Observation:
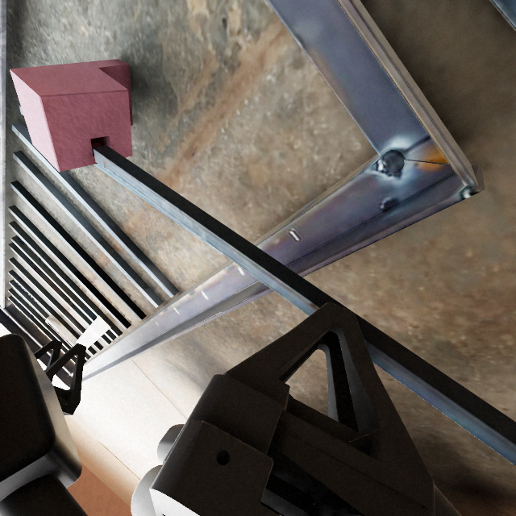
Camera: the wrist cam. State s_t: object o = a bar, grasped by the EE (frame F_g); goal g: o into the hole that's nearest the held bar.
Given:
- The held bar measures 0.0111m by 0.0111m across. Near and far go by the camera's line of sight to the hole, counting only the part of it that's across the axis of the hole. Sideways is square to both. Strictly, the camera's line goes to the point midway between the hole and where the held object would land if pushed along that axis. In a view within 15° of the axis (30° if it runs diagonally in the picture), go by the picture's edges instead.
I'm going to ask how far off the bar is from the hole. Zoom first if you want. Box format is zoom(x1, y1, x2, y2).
zoom(50, 100, 150, 200)
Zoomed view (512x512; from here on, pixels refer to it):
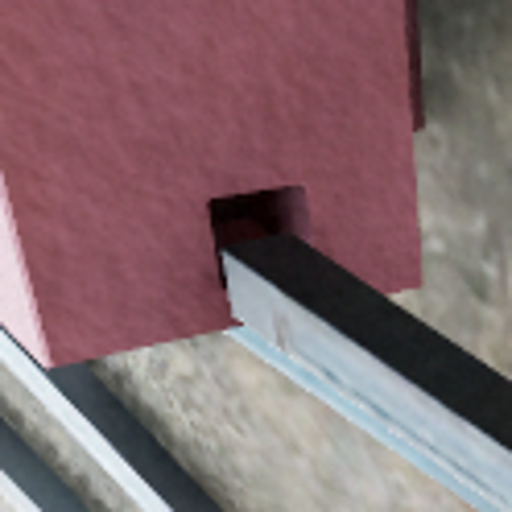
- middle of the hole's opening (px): (263, 238)
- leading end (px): (261, 273)
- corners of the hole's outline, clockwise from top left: (206, 199), (305, 183), (316, 273), (222, 292)
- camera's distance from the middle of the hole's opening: 27.2 cm
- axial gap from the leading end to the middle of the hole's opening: 7 mm
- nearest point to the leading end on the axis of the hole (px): (289, 260)
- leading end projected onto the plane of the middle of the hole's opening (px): (236, 250)
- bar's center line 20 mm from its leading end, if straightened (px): (335, 340)
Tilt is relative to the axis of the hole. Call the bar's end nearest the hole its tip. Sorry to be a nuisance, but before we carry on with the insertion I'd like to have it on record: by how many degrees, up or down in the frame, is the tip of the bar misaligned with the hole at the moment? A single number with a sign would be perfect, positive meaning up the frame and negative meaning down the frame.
-5.2°
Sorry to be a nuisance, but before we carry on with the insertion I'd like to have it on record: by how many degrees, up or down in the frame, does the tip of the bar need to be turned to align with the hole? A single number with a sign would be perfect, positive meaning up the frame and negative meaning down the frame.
+5.2°
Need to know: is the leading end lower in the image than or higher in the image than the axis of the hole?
lower
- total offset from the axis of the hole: 4 mm
